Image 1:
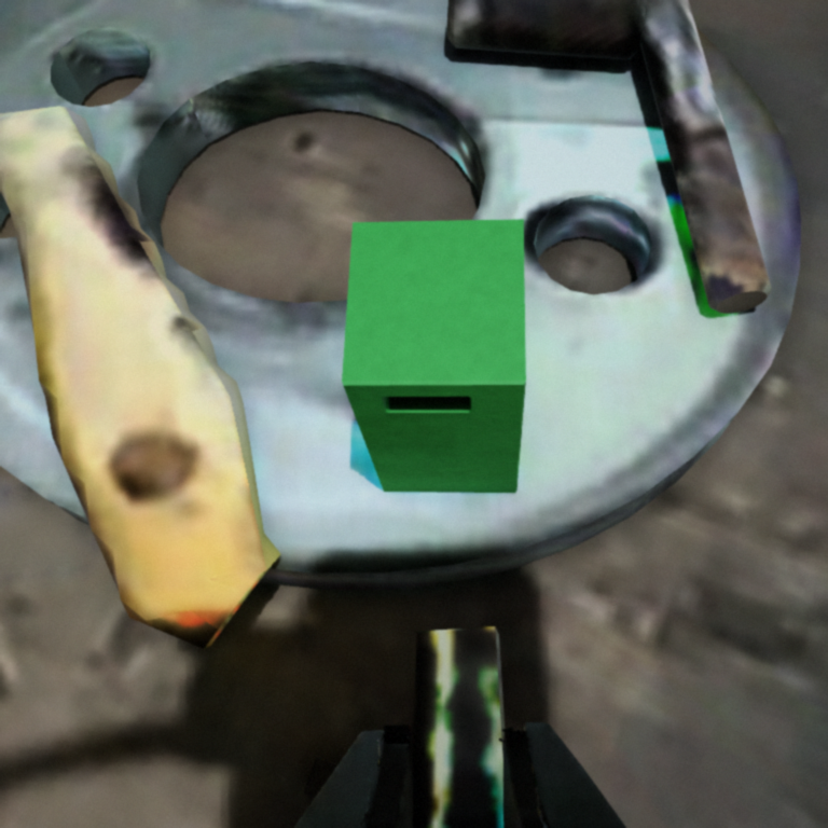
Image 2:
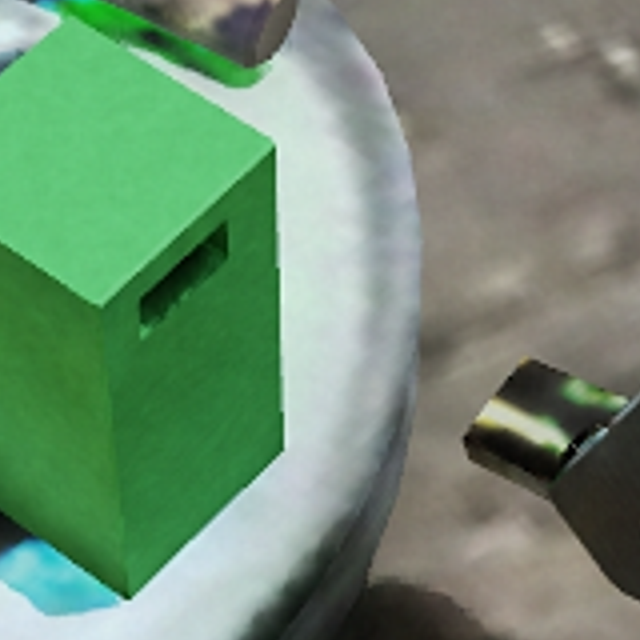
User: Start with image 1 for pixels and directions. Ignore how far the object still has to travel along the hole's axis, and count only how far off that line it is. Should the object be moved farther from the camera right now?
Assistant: Yes
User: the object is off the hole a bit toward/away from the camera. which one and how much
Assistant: toward, 3 mm
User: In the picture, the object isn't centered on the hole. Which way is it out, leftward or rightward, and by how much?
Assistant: Rightward, 5 mm
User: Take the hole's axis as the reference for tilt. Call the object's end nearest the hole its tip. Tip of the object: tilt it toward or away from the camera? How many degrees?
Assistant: Toward, 10°
